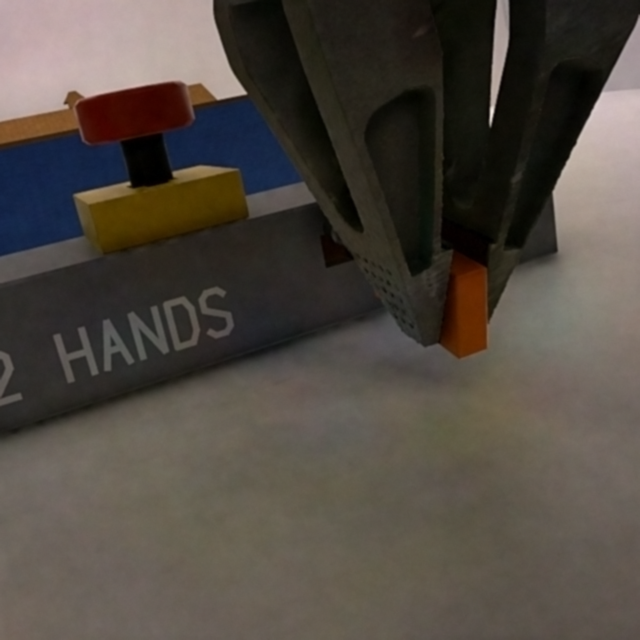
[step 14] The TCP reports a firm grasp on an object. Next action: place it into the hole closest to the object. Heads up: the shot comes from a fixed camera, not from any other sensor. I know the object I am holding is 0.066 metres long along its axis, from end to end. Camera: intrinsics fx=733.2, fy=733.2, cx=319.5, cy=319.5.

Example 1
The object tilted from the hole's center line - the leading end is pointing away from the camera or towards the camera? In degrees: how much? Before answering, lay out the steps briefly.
Leading end at (334, 224)
50 mm back along its center line: (431, 287)
If it were straight, that would be at (431, 248)
The difference has a component of 13.7 px away from the camera
At about 3.84 px/mm, that's 13.7 / 3.84 = 3.6 mm
Its tail end leans asin(3.6 / 50) = 4° that way, so its leading end points towards the camera
Answer: 4° towards
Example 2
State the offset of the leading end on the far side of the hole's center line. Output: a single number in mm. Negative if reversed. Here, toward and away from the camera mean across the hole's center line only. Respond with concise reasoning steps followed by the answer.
Leading end at (334, 224), hole at (337, 247)
Gap along the axis ≈ 1.0 mm
Pushed straight in, it lands at (333, 223)
Its miss has a component of 10.8 px towards the camera
Scale that way ≈ 3.21 px/mm
Offset = 10.8 / 3.21 = 3.4 mm
Answer: -3.4
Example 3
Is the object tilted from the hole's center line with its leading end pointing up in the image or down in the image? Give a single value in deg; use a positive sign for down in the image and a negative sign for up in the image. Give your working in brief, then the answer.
Leading end at (334, 224)
50 mm back along its center line: (431, 287)
If it were straight, that would be at (431, 248)
The difference has a component of 37.8 px down in the image
At about 4.59 px/mm, that's 37.8 / 4.59 = 8.2 mm
Its tail end leans asin(8.2 / 50) = 9° that way, so its leading end points up in the image
Answer: -9
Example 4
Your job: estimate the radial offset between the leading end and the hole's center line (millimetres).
7.0
